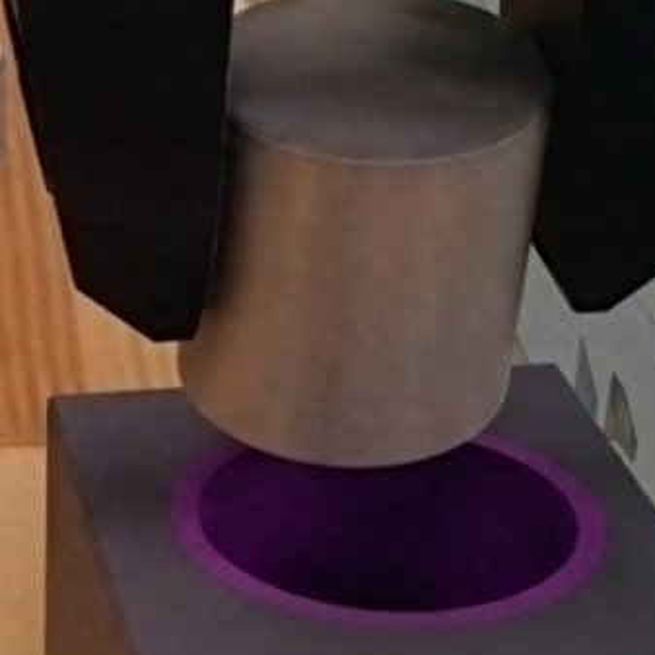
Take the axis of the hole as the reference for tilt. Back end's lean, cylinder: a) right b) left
a
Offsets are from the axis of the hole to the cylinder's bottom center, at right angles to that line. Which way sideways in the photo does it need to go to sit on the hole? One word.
right
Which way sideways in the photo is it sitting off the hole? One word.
left
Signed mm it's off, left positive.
5 mm
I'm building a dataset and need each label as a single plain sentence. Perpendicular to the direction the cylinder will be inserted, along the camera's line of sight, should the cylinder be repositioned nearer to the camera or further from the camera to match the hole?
It should be repositioned nearer to the camera.
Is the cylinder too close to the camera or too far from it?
Too far
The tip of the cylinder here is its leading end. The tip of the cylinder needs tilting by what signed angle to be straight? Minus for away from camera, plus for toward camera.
+9°
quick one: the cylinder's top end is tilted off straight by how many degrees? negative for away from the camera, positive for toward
+9°
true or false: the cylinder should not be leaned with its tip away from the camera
true
